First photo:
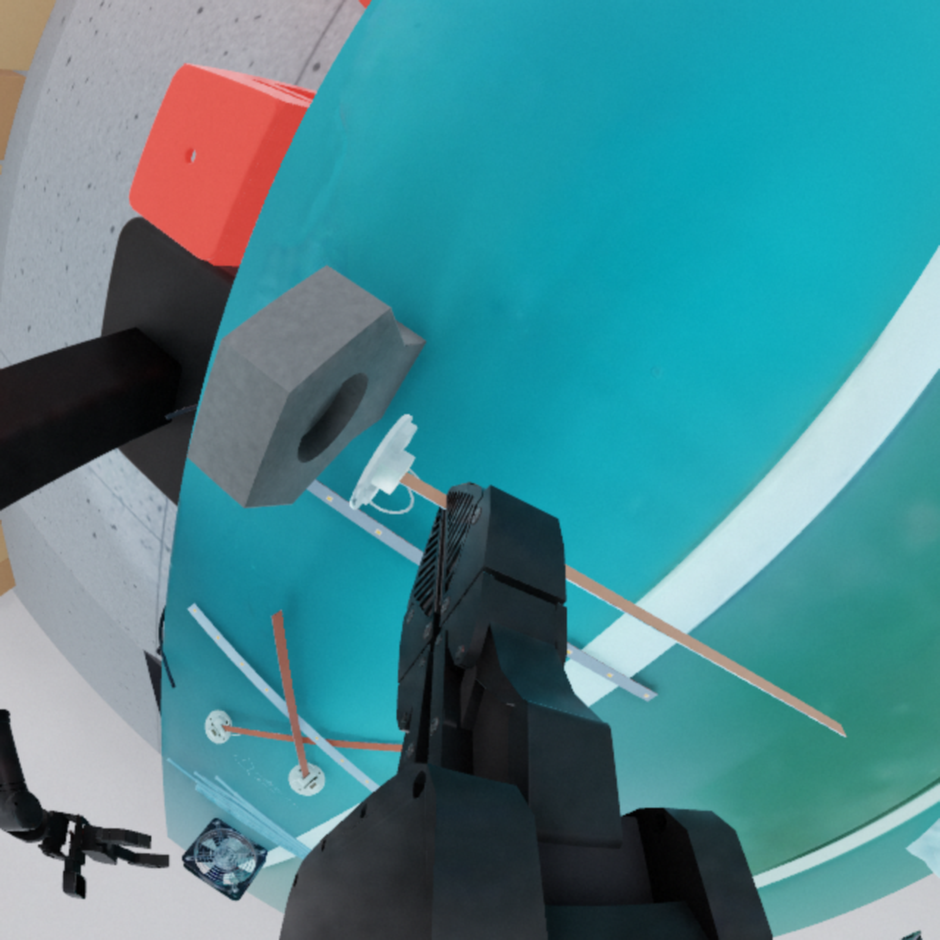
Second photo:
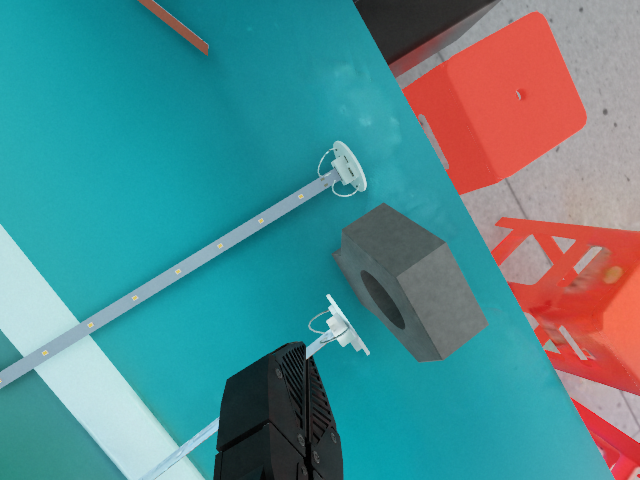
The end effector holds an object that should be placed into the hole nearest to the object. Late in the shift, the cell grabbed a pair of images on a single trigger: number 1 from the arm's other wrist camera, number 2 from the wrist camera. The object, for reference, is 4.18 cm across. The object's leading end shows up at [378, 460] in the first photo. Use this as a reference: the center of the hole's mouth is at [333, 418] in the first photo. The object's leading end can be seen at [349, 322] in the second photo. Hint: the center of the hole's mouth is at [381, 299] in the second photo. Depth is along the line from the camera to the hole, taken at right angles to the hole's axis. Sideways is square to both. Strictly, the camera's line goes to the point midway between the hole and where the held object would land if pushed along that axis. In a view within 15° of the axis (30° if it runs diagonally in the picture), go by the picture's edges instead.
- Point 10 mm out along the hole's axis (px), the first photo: [352, 433]
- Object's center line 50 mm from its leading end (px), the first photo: [489, 528]
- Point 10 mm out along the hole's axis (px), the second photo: [368, 308]
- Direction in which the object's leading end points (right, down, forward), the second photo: [0.82, -0.57, 0.08]
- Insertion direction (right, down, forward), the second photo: [0.83, -0.53, 0.17]
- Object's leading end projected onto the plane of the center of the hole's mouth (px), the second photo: [382, 298]
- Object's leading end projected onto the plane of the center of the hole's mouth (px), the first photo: [329, 422]

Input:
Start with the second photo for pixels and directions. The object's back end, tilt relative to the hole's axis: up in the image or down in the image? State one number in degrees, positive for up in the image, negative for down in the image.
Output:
-1

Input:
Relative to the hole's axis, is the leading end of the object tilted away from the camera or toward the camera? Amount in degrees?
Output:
Toward, 6 degrees

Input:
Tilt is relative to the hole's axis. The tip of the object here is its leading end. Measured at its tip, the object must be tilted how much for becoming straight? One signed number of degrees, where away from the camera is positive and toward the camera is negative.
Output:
+6°

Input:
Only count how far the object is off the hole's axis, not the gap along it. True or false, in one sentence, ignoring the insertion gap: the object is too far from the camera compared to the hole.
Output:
False, it is not too far from the camera.
